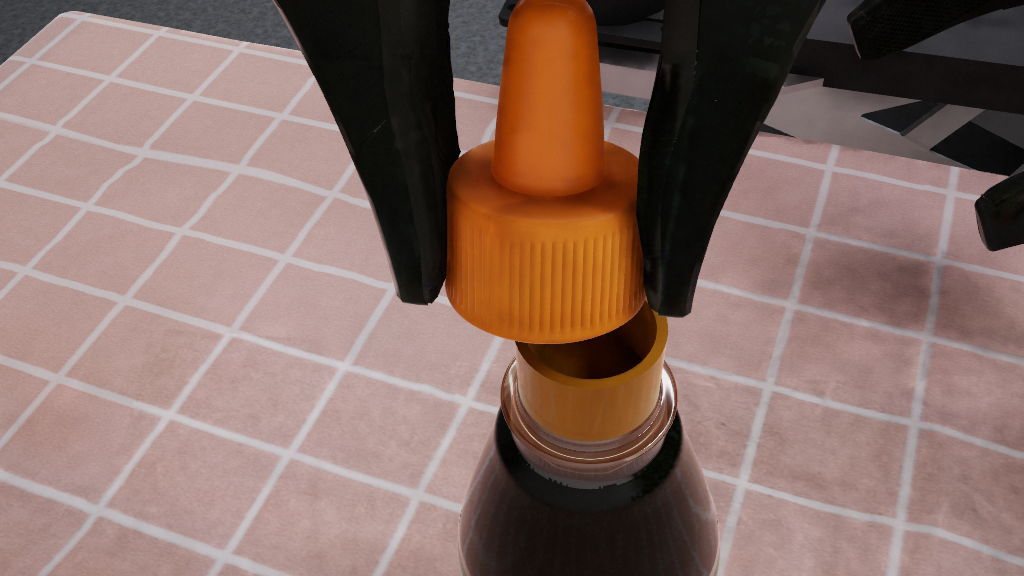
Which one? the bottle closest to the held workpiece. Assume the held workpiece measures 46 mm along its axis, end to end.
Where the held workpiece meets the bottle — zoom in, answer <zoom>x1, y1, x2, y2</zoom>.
<zoom>320, 0, 870, 550</zoom>
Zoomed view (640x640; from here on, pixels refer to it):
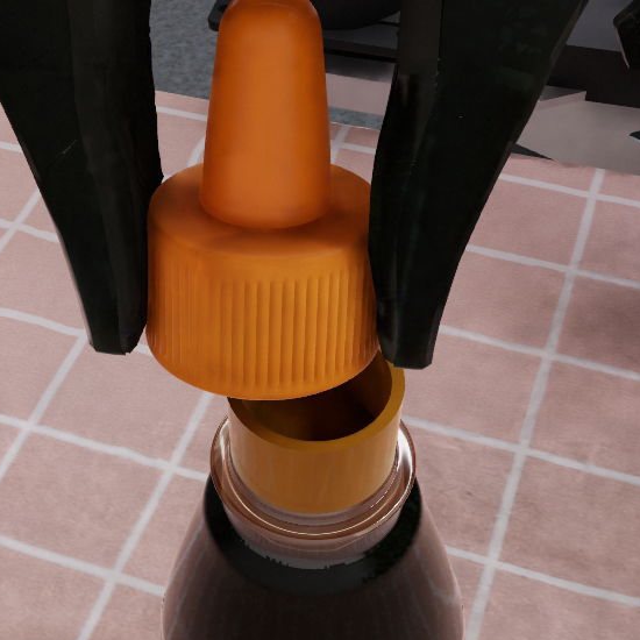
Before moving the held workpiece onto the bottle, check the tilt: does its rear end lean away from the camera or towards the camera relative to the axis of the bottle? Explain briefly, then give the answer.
If it were straight, the held workpiece would be seen about 42° from end-on
It's seen about 57° from end-on
Its rear end leans 57 - 42 = 15° away from the camera, so its bottom points towards the camera
Final answer: Away
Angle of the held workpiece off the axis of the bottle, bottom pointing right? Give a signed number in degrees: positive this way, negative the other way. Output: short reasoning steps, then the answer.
Bottom at (263, 332)
30 mm back along its center line: (265, 122)
If it were straight, that would be at (256, 155)
The difference has a component of 8.3 px right
At about 8.56 px/mm, that's 8.3 / 8.56 = 1.0 mm
Its rear end leans asin(1.0 / 30) = 2° that way, so its bottom points left
Final answer: -2
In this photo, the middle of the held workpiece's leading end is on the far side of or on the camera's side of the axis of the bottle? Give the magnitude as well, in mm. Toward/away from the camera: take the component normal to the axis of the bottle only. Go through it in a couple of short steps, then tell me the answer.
Bottom at (263, 332), bottle at (314, 379)
Gap along the axis ≈ 10.9 mm
Pushed straight on, it lands at (264, 384)
Its miss has a component of 4.9 px towards the camera
Scale that way ≈ 5.46 px/mm
Offset = 4.9 / 5.46 = 0.9 mm
Final answer: 0.9 mm to the camera's side
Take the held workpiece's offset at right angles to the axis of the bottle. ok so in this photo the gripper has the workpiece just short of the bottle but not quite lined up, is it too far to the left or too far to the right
too far to the left
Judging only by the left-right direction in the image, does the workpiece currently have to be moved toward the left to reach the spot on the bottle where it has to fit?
No
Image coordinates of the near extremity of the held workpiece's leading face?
(262, 402)
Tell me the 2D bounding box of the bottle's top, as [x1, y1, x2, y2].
[224, 314, 405, 452]
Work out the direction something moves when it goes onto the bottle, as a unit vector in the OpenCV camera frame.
[0.05, 0.67, 0.74]
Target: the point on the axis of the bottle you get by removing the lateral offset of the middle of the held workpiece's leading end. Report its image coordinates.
(315, 326)
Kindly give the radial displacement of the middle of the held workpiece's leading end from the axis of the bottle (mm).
7.0
